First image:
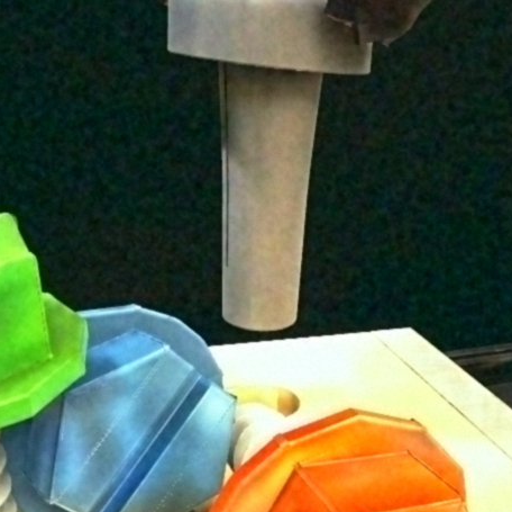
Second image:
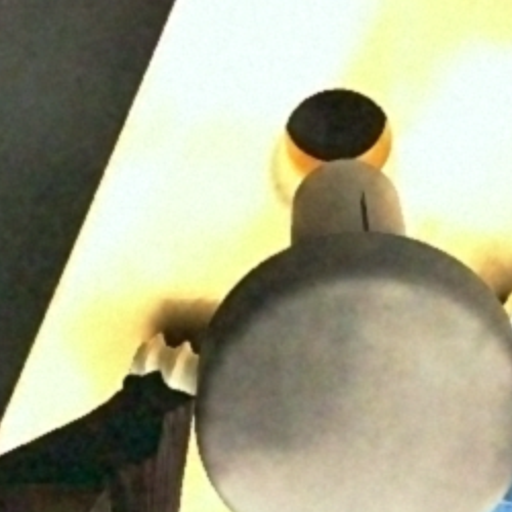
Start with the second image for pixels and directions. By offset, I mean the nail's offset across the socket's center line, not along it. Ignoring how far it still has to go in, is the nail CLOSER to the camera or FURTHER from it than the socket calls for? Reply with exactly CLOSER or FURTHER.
FURTHER
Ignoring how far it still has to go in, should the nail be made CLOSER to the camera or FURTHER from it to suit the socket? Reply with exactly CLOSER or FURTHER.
CLOSER
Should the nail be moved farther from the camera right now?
No
